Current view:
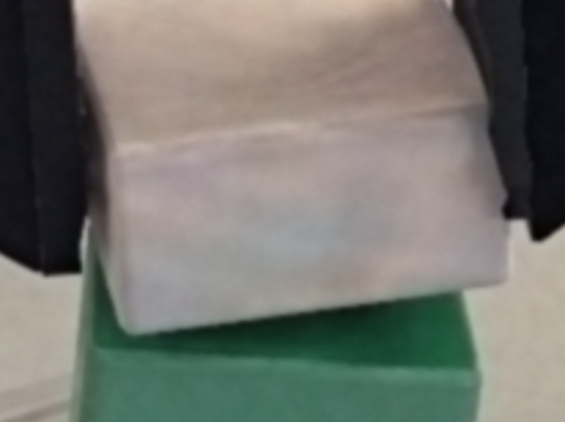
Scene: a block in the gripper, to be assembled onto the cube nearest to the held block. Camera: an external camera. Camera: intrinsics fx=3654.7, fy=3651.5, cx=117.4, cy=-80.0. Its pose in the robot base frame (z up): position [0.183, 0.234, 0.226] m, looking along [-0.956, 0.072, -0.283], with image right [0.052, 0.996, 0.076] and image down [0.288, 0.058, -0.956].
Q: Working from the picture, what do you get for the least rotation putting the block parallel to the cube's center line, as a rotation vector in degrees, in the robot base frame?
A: [-9, -5, 0]
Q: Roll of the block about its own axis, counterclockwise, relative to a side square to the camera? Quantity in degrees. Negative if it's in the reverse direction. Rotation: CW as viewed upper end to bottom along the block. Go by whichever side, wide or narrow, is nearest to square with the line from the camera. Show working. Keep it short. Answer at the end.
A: Across its bottom, its midline runs from (94, 249) to (468, 198)
Square to the camera, that would run from (92, 236) to (473, 211)
So it's rolled about 9° counterclockwise
Answer: 9
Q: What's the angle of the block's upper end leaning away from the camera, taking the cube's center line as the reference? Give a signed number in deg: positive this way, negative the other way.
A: -7
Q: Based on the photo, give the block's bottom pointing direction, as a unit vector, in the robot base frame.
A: [-0.09, 0.16, -0.98]
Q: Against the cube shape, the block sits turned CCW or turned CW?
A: CCW
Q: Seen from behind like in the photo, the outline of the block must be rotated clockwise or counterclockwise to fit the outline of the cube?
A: clockwise
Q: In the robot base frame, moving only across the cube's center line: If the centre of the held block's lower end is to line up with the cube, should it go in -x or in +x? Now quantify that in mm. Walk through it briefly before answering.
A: Move right ≈ 0.1 mm, along [0.13, 0.99, 0.00]
Move away from the camera ≈ -0.1 mm, along [-0.99, 0.13, 0.00]
x: 0.1 × 0.13 + -0.1 × -0.99 = 0.1 mm
Answer: +x, 0.1 mm
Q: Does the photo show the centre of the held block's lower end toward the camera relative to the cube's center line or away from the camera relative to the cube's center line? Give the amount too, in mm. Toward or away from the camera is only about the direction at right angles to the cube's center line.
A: Away, 0.1 mm
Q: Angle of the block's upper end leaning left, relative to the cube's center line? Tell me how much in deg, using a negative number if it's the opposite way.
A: 8
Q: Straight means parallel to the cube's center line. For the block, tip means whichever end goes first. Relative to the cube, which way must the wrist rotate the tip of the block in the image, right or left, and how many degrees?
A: Left, 8 degrees
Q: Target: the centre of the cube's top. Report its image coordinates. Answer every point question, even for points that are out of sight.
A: (278, 284)
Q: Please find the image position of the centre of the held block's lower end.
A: (282, 224)
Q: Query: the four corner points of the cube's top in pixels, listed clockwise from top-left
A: (88, 200), (452, 227), (488, 375), (84, 347)
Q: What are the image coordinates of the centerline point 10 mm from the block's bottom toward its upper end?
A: (274, 106)
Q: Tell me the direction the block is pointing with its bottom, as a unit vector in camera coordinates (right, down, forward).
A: [0.08, 0.92, 0.38]
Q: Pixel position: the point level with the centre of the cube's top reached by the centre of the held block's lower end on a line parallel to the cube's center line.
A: (276, 283)
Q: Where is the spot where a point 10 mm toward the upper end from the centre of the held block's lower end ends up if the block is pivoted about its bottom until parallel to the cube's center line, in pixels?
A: (294, 101)
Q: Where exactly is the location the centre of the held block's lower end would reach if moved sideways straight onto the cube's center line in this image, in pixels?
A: (283, 224)
